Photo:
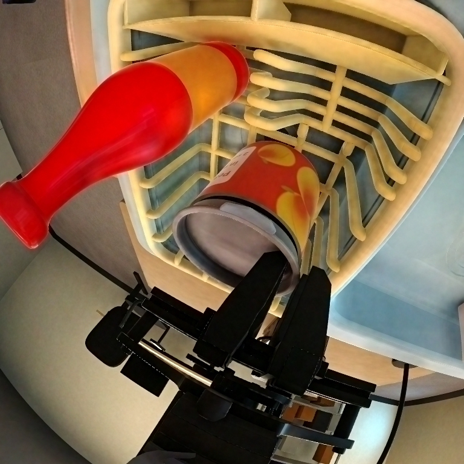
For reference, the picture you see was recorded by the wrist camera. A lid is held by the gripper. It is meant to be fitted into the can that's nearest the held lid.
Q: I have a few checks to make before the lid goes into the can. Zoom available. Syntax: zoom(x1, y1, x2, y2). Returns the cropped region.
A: zoom(180, 120, 380, 320)
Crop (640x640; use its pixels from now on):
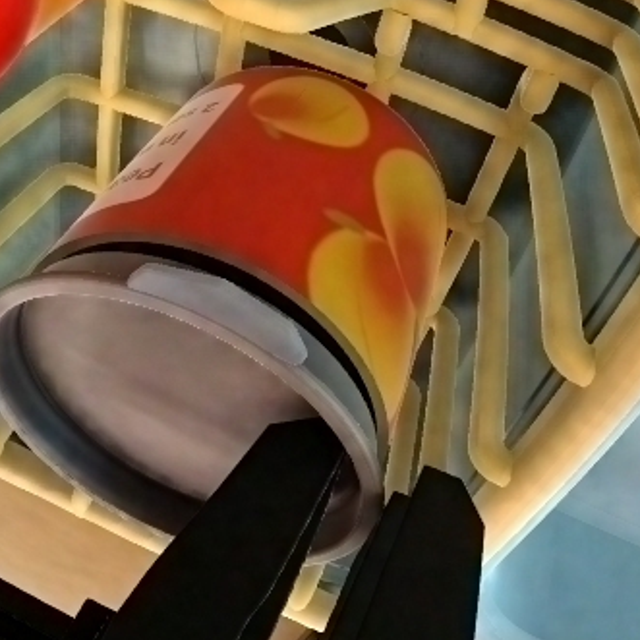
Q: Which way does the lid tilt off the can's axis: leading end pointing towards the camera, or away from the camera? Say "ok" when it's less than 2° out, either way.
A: Towards
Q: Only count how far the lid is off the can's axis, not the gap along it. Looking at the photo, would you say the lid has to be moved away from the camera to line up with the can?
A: Yes
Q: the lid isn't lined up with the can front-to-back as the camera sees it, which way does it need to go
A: back, away from the camera
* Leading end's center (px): (187, 402)
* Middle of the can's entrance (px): (192, 395)
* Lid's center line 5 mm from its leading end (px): (173, 428)
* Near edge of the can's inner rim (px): (259, 276)
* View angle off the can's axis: 55°
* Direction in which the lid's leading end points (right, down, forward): [0.43, -0.72, 0.55]
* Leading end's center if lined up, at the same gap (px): (181, 414)
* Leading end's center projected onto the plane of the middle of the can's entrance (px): (199, 382)
